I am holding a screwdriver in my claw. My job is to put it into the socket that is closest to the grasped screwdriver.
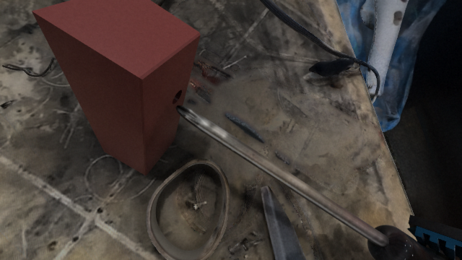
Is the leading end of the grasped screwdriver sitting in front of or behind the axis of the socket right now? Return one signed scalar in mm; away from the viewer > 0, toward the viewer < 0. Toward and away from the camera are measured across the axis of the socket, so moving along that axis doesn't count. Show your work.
Leading end at [176, 106], socket at [177, 97]
Gap along the axis ≈ 4.2 mm
Pushed straight in, it lands at [166, 100]
Its miss has a component of 7.1 px toward the viewer
Scale that way ≈ 0.76 px/mm
Offset = 7.1 / 0.76 = 9.3 mm
Final answer: -9.3
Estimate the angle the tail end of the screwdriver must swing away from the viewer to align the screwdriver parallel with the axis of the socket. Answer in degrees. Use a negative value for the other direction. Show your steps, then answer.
Leading end at [176, 106]
50 mm back along its center line: [284, 178]
If it were straight, that would be at [285, 174]
The difference has a component of 1.0 px toward the viewer
At about 1.17 px/mm, that's 1.0 / 1.17 = 0.9 mm
Its tail end leans asin(0.9 / 50) = 1° that way, so its leading end points away from the viewer
Final answer: 1
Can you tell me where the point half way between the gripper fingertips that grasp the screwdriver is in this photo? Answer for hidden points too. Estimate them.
[408, 258]
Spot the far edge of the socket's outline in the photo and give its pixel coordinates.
[179, 98]
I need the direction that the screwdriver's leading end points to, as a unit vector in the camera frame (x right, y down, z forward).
[-0.83, -0.55, -0.05]
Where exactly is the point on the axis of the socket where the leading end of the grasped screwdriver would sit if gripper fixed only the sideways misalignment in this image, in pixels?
[185, 102]
